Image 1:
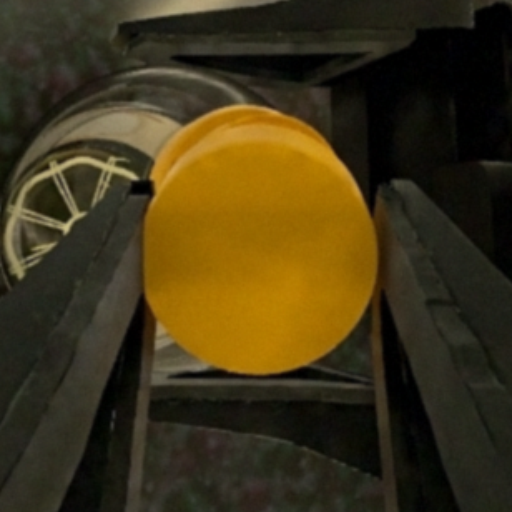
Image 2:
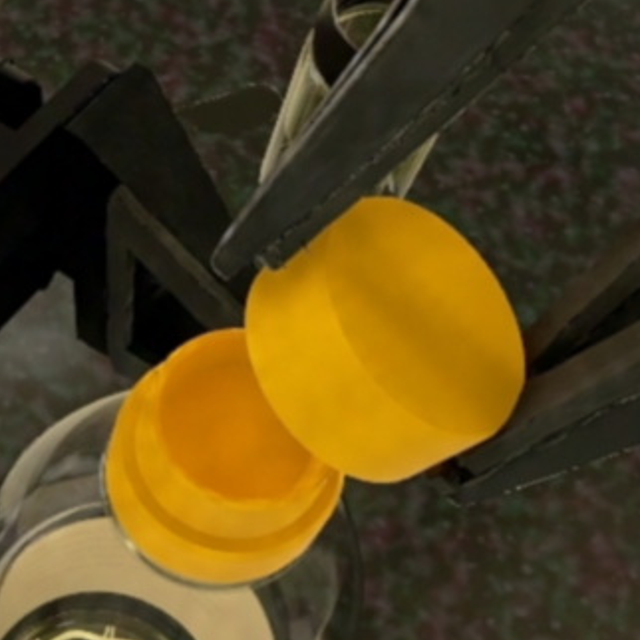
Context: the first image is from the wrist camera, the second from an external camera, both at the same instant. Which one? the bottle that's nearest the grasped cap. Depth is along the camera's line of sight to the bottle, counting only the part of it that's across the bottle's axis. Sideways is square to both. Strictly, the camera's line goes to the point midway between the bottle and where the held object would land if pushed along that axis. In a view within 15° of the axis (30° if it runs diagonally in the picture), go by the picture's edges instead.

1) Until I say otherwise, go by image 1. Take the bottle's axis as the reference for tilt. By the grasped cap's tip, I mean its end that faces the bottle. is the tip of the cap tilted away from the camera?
yes
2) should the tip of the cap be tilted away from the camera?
no
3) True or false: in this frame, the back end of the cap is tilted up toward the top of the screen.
False
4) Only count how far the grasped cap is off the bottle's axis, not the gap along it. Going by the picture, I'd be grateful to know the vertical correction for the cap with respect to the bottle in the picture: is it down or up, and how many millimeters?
Up, 5.2 mm
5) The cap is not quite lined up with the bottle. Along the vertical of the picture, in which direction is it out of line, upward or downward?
Downward
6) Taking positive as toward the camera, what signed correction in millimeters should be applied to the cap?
-7.5 mm
